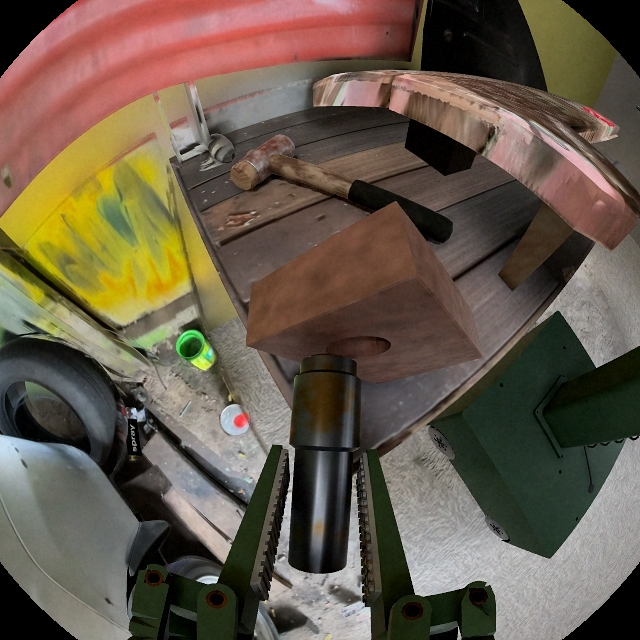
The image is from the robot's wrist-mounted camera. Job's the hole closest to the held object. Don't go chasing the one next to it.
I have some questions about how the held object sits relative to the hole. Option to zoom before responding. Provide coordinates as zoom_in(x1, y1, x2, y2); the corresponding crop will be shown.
zoom_in(160, 300, 500, 640)
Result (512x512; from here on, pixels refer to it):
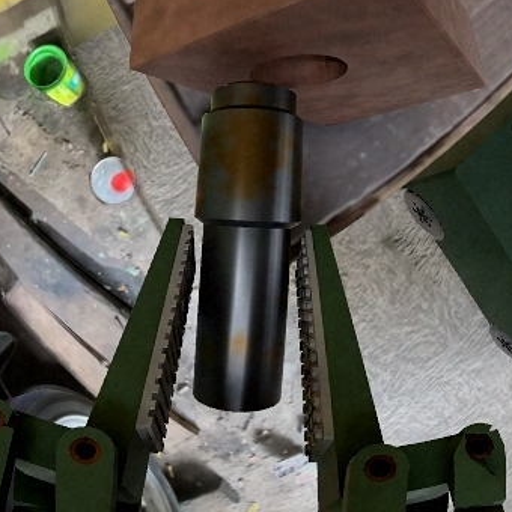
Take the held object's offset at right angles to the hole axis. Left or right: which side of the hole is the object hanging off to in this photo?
left
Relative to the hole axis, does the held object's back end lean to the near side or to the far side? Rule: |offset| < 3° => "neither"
neither
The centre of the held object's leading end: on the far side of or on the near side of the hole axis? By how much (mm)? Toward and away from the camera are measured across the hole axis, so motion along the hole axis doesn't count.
Near side, 10.8 mm
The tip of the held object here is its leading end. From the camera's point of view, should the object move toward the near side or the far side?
Toward the far side.
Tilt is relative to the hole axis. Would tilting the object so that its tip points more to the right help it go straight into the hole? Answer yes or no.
no
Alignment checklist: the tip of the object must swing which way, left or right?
left
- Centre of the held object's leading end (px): [254, 90]
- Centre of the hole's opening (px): [299, 73]
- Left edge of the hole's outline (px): [249, 76]
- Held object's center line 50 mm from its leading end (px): [246, 238]
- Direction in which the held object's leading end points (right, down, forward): [0.06, -0.90, 0.44]
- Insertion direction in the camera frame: [-0.03, -0.90, 0.43]
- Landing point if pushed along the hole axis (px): [253, 66]
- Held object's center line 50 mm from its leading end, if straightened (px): [259, 238]
